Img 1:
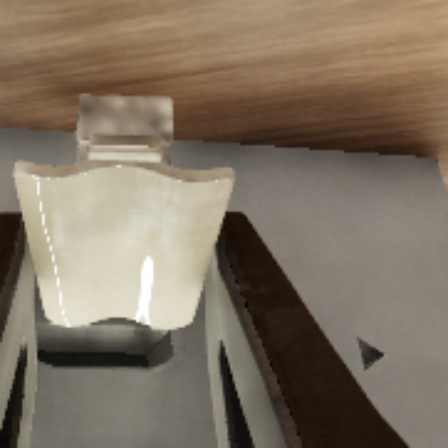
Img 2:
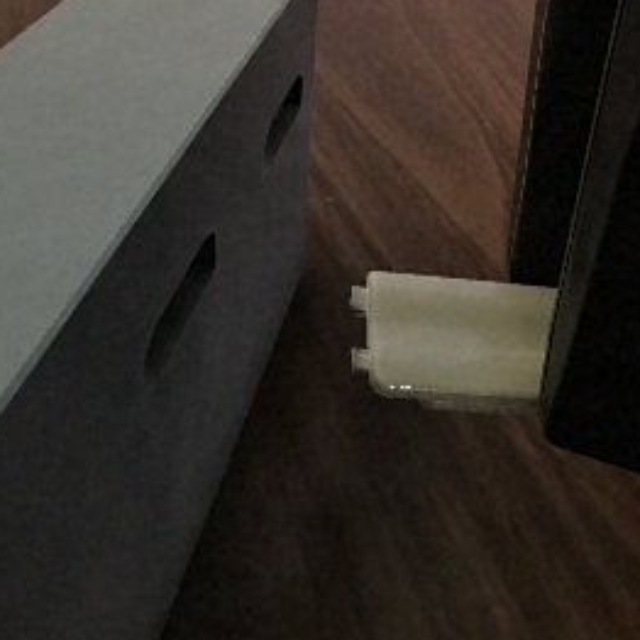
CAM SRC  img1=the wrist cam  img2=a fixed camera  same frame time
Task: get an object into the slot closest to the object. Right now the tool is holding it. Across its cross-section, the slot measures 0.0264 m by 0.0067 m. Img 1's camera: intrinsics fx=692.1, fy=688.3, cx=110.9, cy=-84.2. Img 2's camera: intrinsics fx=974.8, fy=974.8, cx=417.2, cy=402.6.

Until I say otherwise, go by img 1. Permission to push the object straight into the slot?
Not yet. Swing the object's tail end 9.4° to the right, pivoting on its leading end. Twist it 2.3° anticlockwise, as seen from its tail end. Then push it straight in.
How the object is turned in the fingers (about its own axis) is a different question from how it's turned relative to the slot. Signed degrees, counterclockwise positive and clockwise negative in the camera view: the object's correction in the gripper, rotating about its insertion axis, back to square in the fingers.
2.0°
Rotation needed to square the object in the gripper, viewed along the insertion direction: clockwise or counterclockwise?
Counterclockwise
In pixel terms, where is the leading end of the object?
[118, 318]
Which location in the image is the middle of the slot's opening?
[101, 345]
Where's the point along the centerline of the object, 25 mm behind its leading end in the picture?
[120, 265]
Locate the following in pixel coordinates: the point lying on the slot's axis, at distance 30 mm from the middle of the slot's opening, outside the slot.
[132, 299]
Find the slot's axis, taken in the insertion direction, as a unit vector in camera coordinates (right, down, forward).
[-0.17, 0.68, 0.71]
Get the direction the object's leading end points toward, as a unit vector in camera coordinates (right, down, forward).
[0.00, 0.71, 0.71]
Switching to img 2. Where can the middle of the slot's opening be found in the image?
[183, 303]
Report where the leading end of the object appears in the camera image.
[351, 329]
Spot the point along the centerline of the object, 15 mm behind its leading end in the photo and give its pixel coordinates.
[482, 339]
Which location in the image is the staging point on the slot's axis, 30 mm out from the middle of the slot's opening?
[446, 346]
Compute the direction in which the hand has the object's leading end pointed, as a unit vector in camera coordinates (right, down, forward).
[-0.99, -0.07, -0.13]
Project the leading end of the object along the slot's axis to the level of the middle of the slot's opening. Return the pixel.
[184, 301]
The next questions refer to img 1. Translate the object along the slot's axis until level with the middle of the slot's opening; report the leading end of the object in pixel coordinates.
[100, 345]
